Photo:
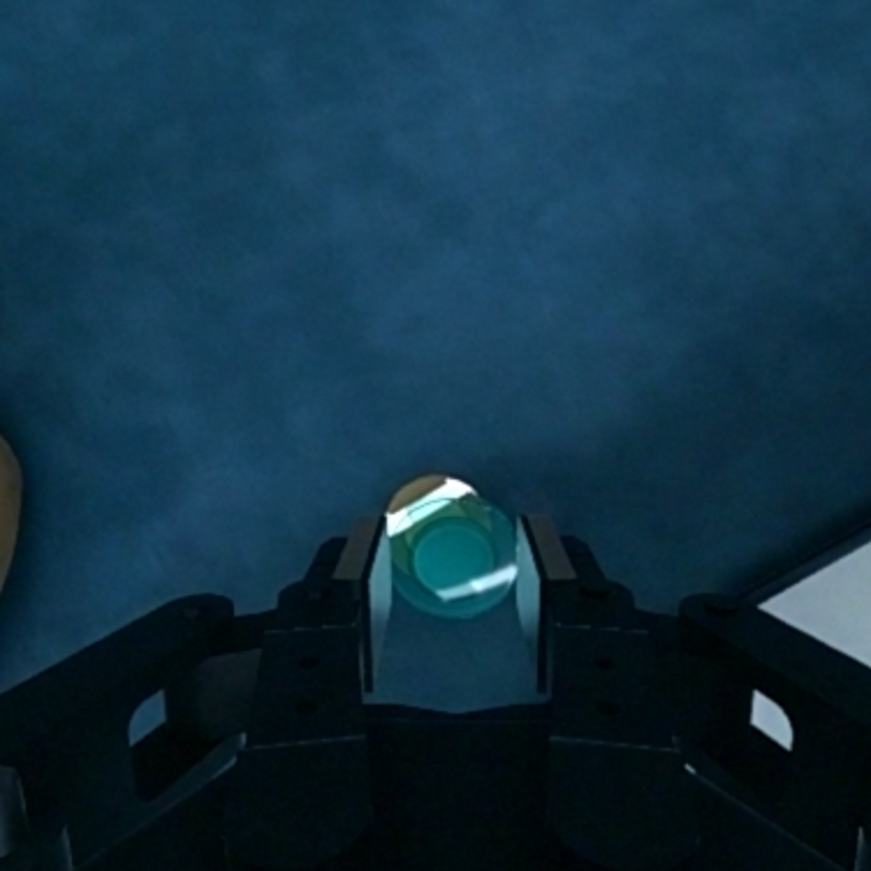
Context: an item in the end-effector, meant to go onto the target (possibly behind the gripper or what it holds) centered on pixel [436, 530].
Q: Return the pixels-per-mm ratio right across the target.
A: 3.6

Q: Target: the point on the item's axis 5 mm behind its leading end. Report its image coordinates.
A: (453, 560)

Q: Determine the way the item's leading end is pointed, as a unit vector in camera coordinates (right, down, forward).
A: [0.02, -0.32, 0.95]

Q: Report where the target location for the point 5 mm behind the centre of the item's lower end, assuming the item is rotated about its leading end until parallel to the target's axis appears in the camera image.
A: (453, 553)

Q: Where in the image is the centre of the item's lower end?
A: (453, 550)

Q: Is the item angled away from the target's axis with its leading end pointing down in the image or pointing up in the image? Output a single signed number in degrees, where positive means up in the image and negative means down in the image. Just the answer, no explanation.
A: +18

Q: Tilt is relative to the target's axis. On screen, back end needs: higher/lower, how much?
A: Higher, 18°

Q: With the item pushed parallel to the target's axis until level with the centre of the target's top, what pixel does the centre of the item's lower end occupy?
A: (453, 529)
